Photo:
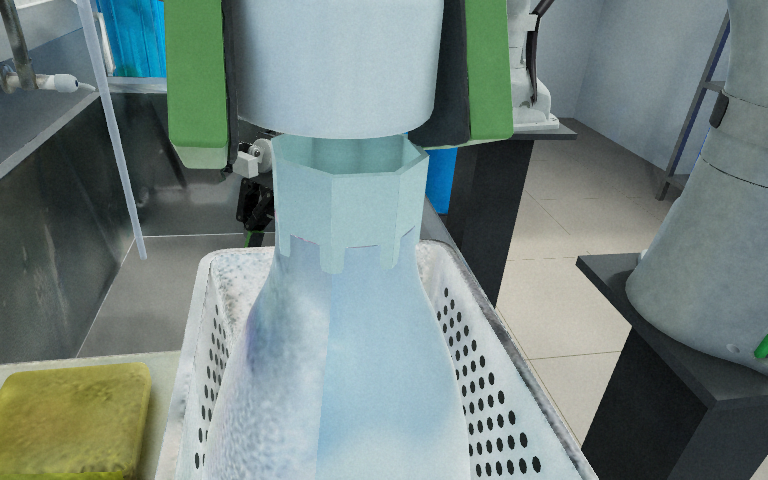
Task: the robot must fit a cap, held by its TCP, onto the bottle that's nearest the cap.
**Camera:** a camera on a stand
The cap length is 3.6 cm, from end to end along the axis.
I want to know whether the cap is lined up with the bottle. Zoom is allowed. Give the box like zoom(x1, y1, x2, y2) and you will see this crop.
zoom(120, 0, 470, 350)
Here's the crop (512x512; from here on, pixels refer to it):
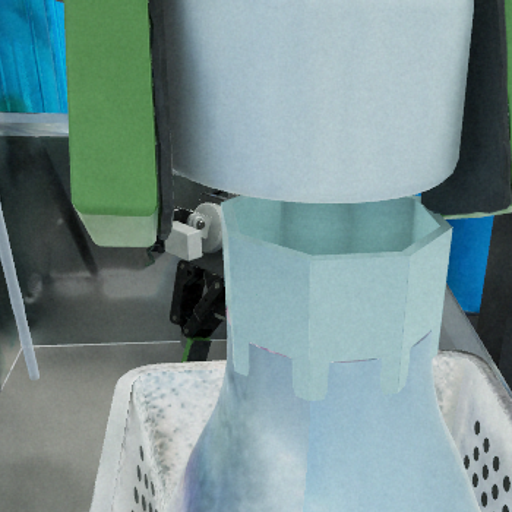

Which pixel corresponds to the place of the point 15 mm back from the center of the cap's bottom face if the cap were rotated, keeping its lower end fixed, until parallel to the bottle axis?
(312, 23)

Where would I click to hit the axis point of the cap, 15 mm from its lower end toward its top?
(313, 23)

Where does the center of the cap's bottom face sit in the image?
(310, 160)

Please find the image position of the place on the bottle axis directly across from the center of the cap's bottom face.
(336, 160)

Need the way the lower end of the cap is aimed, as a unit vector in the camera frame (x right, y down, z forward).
[-0.07, 0.86, 0.51]

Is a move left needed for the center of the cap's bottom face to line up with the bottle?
No

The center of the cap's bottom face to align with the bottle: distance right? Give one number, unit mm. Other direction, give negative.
3.1

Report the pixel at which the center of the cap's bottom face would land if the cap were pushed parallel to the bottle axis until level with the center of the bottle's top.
(310, 214)

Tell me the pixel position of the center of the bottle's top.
(335, 214)

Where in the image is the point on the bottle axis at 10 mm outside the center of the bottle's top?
(337, 133)

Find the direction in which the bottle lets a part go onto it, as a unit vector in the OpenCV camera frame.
[-0.07, 0.86, 0.50]

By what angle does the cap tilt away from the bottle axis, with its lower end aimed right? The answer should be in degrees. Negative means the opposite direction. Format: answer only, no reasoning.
-0.5
